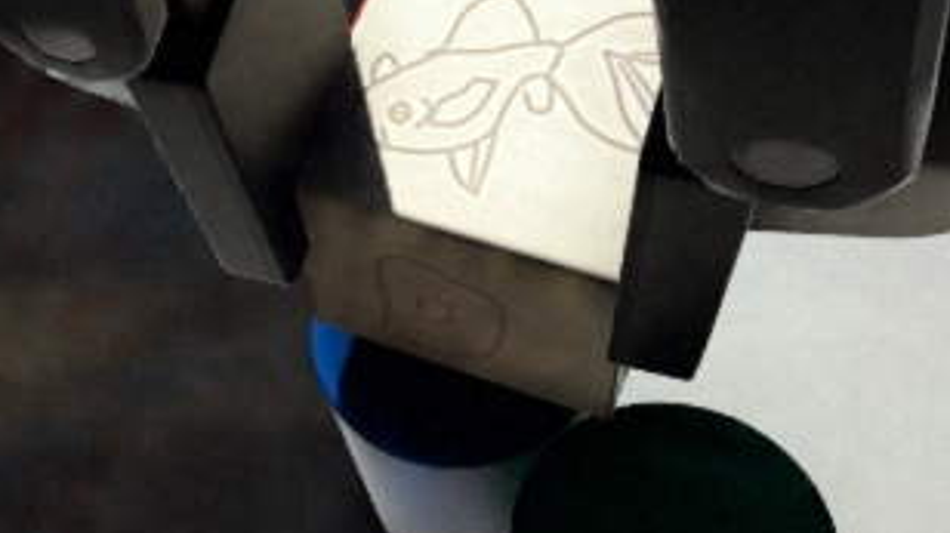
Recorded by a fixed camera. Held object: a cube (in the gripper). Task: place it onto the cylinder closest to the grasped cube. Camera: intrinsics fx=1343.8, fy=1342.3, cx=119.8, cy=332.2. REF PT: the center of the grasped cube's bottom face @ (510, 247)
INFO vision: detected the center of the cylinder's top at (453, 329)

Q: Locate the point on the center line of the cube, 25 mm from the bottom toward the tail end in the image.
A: (508, 115)

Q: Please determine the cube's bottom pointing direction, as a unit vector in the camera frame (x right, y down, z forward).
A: [0.26, 0.41, 0.88]

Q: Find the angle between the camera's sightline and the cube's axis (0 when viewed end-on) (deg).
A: 28°

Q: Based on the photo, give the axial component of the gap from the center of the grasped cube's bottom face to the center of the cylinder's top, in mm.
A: 2 mm

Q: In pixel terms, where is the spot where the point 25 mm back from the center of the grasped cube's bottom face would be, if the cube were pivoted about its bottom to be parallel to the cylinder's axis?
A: (501, 129)

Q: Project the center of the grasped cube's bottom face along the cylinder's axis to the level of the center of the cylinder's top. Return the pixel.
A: (510, 256)

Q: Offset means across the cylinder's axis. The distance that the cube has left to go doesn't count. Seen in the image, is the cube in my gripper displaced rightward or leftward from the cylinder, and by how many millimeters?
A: Rightward, 7 mm

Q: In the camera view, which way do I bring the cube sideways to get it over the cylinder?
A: To the left

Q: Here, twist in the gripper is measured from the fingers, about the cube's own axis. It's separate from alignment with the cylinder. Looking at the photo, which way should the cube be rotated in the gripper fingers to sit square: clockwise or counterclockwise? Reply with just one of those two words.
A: counterclockwise

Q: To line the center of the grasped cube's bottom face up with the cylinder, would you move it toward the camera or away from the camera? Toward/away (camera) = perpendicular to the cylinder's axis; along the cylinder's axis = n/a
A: toward

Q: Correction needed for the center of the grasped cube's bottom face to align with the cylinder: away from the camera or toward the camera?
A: toward

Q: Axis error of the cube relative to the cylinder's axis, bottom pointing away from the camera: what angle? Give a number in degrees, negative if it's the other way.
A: -3

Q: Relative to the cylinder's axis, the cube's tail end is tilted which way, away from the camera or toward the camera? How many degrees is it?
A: away, 3°
